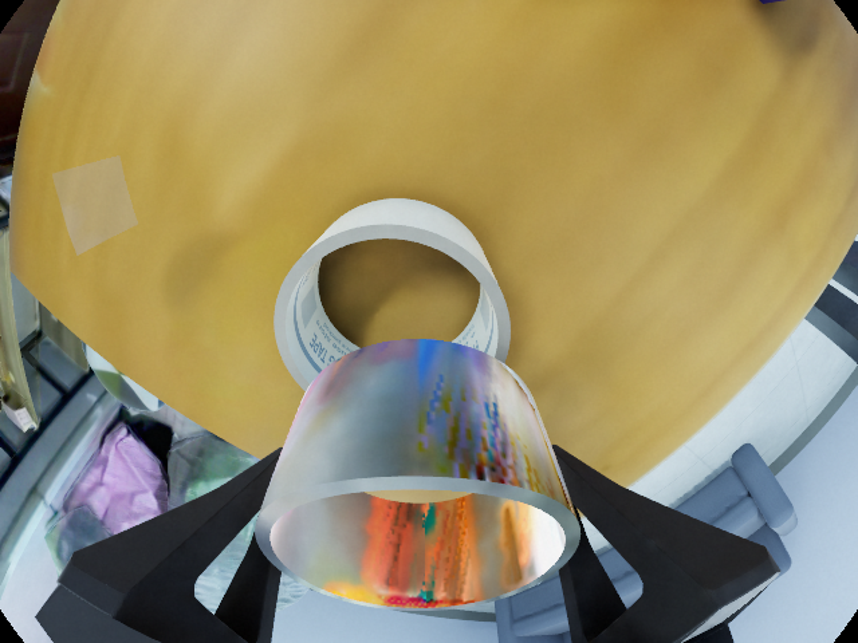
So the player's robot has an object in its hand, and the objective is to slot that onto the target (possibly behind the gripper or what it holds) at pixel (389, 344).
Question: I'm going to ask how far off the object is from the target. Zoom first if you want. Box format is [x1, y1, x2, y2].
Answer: [160, 113, 690, 643]
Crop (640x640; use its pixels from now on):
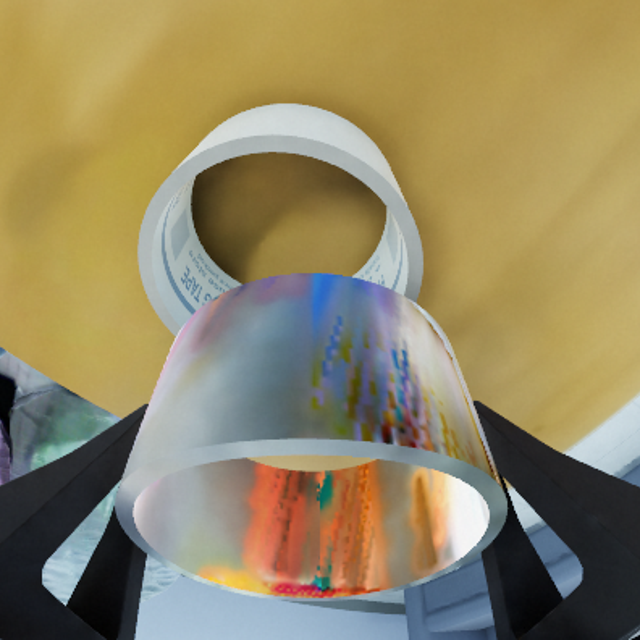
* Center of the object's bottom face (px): (311,399)
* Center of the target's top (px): (277,279)
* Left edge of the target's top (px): (137,267)
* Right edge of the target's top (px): (421,290)
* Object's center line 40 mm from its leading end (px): (311,524)
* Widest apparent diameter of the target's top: 286 px
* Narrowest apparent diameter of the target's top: 243 px
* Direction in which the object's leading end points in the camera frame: [-0.02, -0.46, 0.89]
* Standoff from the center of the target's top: 22 mm
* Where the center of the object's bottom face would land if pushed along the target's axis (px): (312,347)

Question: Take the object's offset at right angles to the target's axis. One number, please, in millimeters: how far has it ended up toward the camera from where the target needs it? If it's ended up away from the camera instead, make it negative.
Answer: -26 mm

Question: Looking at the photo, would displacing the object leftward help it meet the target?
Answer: Yes

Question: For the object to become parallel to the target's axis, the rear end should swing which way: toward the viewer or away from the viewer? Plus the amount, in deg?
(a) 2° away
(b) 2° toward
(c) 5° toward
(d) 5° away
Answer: a

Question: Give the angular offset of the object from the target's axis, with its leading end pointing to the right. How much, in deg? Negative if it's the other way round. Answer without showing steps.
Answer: 0

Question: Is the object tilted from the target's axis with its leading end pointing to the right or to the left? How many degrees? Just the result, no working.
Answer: 0°
